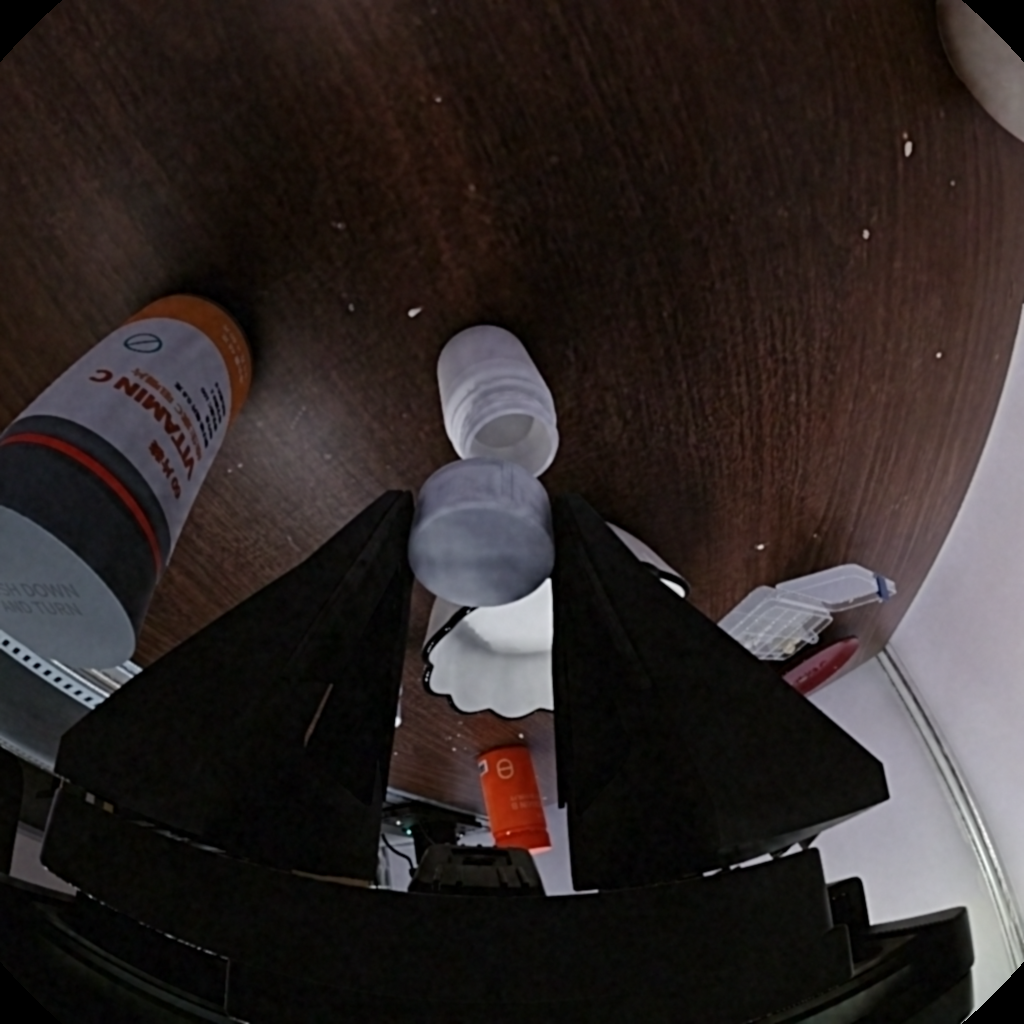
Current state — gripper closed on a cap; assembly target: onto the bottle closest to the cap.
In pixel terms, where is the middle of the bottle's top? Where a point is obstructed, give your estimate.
(511, 450)
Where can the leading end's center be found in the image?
(483, 513)
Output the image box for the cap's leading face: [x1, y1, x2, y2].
[416, 456, 550, 561]
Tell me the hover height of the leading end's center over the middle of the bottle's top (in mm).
24.4
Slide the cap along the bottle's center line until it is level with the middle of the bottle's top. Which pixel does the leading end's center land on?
(469, 451)
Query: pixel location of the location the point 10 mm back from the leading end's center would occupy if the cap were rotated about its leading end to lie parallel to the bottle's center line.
(490, 546)
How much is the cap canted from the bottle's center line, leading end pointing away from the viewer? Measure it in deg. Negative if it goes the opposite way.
+6
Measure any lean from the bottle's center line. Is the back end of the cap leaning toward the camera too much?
Yes
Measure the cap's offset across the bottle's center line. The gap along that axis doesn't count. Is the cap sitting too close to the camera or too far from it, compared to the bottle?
Too close
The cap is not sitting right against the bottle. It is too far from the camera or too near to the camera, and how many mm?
Too near to the camera, by 3.4 mm.
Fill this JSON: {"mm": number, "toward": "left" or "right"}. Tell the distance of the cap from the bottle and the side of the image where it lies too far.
{"mm": 10.7, "toward": "left"}
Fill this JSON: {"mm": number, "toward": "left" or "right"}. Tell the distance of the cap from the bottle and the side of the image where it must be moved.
{"mm": 10.7, "toward": "right"}
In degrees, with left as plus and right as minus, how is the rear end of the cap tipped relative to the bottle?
+9°
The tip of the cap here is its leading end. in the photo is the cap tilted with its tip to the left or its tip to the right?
right
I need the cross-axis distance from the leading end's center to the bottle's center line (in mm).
11.3
